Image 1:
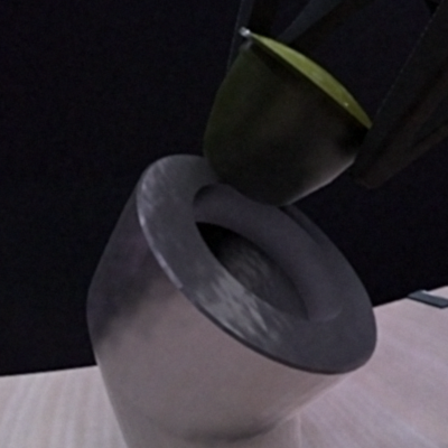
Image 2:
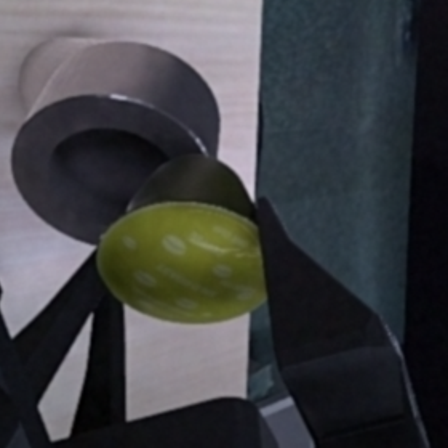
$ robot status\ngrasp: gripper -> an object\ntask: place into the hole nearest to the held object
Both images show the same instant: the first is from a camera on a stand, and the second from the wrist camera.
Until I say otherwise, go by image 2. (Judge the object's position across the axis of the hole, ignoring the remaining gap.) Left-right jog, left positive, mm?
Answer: 28.7 mm
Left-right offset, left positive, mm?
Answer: -28.7 mm
